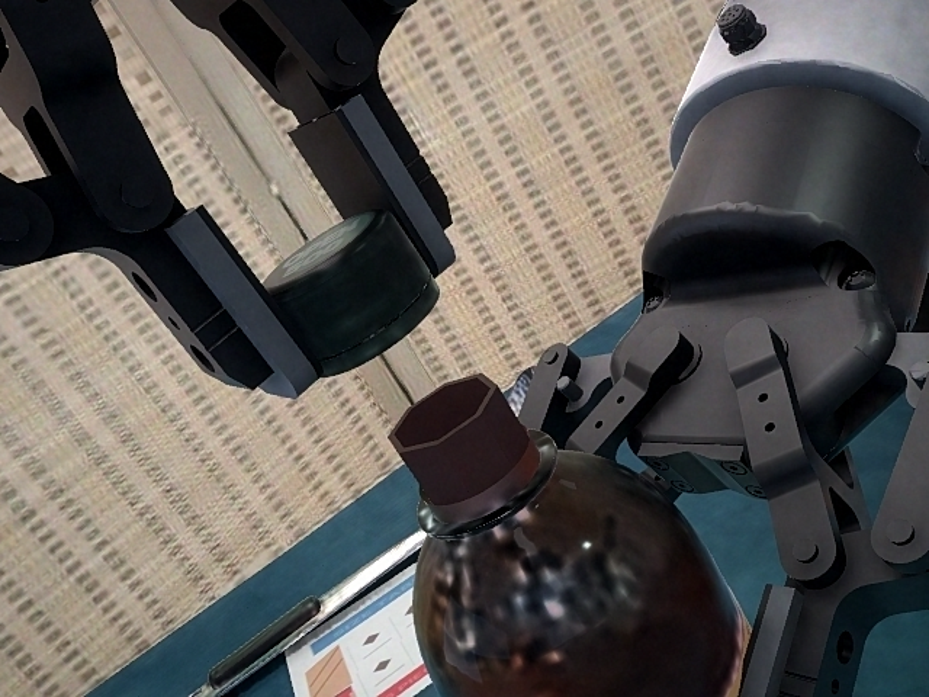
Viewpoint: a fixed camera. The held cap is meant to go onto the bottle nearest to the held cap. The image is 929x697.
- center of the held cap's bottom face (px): (375, 329)
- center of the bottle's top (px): (441, 411)
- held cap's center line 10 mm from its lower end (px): (346, 287)
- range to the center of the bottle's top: 17.4 cm
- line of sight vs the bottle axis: 67°
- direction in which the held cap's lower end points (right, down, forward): [0.51, 0.78, 0.36]
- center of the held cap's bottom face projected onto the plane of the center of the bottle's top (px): (426, 409)
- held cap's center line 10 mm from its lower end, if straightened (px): (347, 287)
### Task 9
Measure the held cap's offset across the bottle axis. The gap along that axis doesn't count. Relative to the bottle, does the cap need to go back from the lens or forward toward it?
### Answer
Forward toward the lens, 4.8 mm.
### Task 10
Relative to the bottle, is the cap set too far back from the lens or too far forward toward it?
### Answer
Too far back from the lens, 4.8 mm.
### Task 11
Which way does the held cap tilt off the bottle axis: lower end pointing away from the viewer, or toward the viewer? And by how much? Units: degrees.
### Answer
0°
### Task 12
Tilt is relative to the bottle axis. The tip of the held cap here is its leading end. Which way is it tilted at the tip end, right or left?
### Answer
right
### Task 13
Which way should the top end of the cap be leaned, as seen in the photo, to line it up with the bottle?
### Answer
Right
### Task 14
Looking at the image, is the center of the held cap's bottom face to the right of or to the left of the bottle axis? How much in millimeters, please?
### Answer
2.2 mm left
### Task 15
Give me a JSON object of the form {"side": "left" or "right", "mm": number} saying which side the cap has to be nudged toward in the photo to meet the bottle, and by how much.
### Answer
{"side": "right", "mm": 2.2}
